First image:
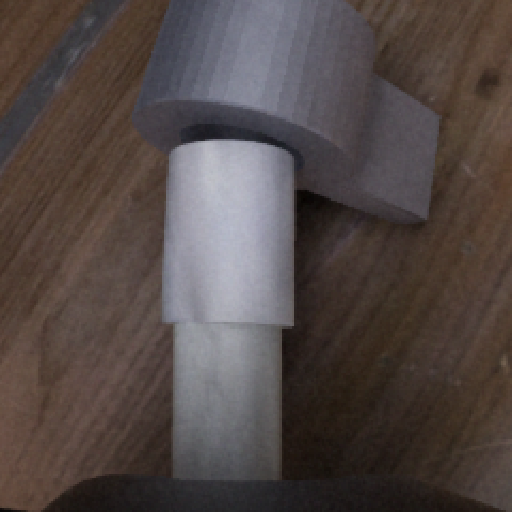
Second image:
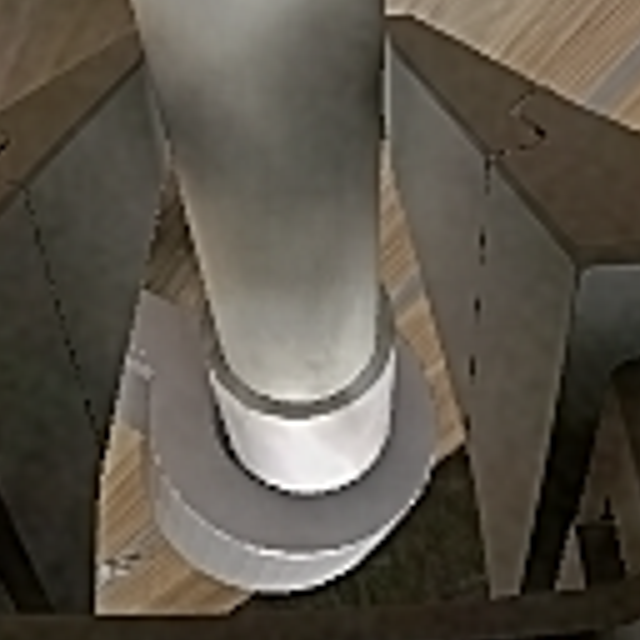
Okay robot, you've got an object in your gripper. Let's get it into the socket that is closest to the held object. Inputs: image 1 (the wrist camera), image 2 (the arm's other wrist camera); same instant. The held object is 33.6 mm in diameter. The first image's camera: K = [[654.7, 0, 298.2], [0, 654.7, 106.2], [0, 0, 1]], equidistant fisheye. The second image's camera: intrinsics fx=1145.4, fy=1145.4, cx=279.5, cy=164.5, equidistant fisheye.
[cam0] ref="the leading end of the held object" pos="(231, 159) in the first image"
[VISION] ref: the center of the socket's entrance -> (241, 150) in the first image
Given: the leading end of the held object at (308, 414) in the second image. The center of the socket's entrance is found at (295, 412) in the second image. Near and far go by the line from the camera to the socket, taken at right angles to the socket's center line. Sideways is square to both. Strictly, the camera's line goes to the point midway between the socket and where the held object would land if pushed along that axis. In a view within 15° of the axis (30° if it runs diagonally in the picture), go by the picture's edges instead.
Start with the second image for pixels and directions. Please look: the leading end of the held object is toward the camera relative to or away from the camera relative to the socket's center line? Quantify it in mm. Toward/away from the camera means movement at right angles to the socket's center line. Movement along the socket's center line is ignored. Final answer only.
toward, 0.7 mm
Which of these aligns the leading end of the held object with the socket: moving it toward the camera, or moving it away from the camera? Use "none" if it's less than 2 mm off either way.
none
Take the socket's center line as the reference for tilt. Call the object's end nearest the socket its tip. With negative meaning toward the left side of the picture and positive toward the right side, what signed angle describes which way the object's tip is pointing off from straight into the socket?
+11°
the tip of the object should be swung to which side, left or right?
left
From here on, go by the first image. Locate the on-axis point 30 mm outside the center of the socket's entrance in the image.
(215, 257)
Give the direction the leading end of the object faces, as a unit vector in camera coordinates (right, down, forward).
[0.00, -0.93, 0.37]
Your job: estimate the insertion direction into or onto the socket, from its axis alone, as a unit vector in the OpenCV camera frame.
[0.20, -0.90, 0.39]
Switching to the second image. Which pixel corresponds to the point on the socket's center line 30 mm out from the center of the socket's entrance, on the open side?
(320, 358)
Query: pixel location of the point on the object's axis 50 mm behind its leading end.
(296, 313)
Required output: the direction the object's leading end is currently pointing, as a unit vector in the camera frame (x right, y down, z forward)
[0.06, 0.54, 0.84]
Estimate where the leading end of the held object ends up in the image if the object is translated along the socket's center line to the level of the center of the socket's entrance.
(305, 420)
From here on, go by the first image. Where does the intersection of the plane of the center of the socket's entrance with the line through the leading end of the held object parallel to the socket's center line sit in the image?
(234, 146)
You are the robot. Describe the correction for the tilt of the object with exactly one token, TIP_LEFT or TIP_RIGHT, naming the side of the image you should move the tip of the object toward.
TIP_RIGHT
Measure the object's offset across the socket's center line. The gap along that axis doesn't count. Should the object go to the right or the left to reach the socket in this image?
The right
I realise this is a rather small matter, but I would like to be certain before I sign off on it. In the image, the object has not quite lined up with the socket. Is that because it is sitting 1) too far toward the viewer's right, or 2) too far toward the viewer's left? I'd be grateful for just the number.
2
